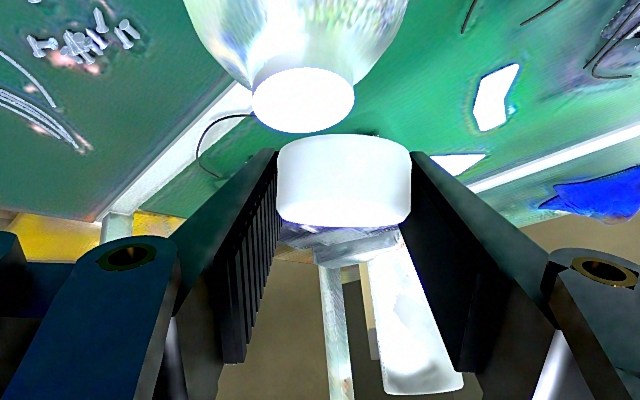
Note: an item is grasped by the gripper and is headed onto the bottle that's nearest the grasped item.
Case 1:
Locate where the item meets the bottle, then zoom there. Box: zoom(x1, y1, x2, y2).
zoom(220, 40, 470, 290)
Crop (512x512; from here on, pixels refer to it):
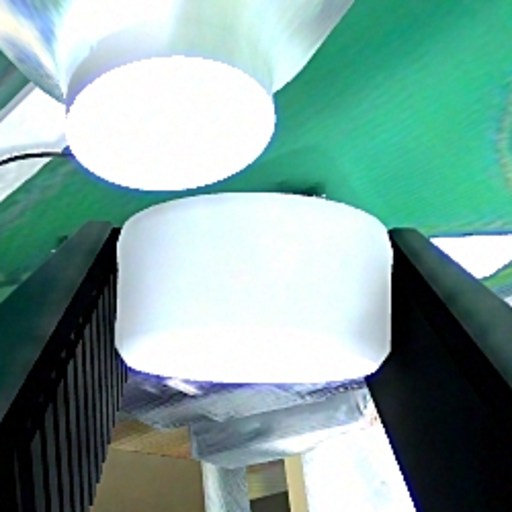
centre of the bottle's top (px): (171, 131)
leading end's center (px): (253, 241)
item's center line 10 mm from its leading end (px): (251, 314)
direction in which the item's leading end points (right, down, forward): [0.03, -0.98, 0.19]
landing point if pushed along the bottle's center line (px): (237, 123)
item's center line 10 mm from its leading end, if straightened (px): (262, 309)

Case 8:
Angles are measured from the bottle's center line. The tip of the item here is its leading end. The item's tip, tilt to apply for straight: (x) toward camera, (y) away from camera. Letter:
y

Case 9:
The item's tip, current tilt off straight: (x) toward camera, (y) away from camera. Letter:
x

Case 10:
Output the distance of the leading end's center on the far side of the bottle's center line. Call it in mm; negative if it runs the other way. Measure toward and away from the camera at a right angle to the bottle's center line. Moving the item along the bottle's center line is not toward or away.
-0.1

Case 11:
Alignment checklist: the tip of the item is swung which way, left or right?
right

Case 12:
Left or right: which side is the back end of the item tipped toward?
Left
